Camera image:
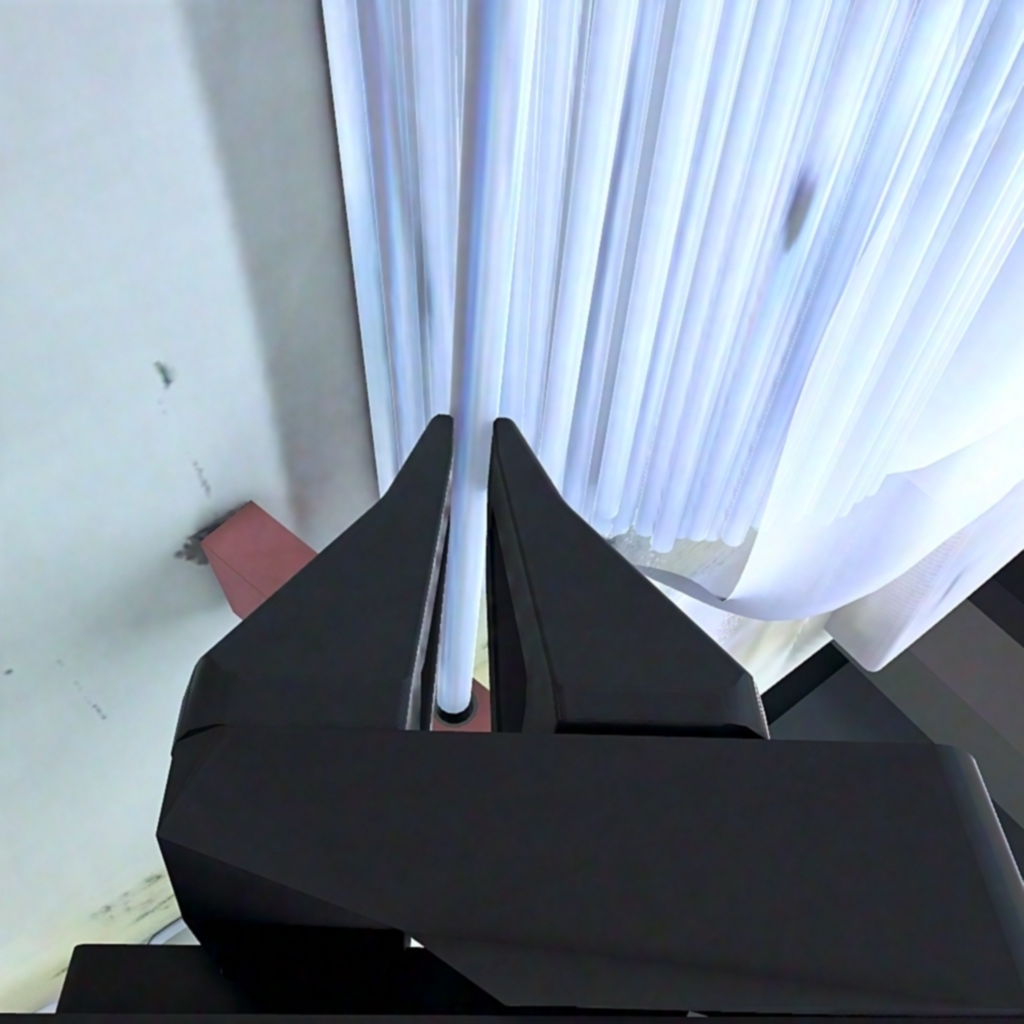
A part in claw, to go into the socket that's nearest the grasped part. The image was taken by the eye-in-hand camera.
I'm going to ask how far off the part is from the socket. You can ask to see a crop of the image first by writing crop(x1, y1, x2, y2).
crop(390, 630, 510, 750)
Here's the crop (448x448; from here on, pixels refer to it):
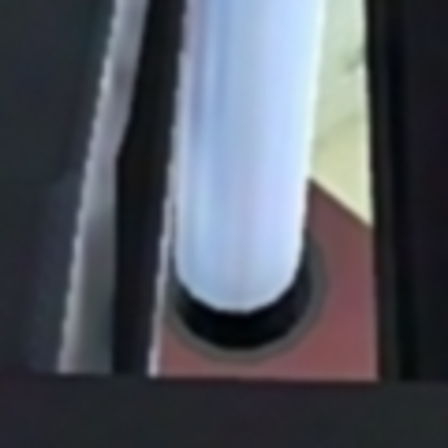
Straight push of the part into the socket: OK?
No. Swing the part's tail end 4.8° to the left and 4.7° toward the viewer, pivoting on its leading end. Then slide it straight in.
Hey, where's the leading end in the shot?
(236, 258)
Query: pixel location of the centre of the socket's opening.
(241, 282)
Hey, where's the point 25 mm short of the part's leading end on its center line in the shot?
(251, 42)
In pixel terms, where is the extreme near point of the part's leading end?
(242, 315)
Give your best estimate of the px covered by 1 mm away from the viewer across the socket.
14.9
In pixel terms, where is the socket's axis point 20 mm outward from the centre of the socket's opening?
(227, 144)
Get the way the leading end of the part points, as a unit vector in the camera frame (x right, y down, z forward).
[-0.08, 0.64, 0.77]
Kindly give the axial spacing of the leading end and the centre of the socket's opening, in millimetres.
3.4 mm
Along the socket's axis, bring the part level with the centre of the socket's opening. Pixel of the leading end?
(238, 280)
